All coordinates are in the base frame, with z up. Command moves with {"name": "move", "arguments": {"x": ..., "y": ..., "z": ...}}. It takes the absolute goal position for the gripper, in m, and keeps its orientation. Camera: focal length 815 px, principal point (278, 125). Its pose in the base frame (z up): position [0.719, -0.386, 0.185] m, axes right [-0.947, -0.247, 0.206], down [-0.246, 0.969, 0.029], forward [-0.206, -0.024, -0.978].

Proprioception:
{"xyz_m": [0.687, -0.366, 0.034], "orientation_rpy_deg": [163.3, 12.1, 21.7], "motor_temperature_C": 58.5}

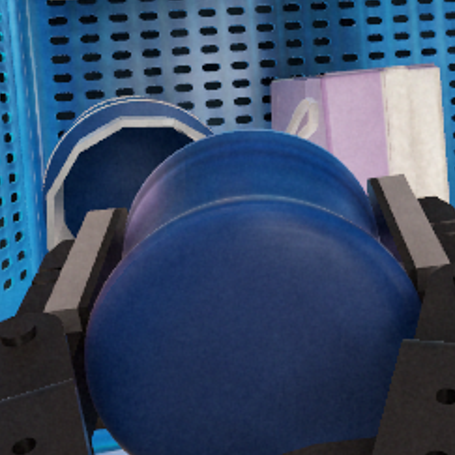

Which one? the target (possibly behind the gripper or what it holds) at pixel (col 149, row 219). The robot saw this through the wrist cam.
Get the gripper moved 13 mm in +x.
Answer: {"name": "move", "arguments": {"x": 0.700, "y": -0.366, "z": 0.034}}
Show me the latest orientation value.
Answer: [163.3, 12.1, 21.7]
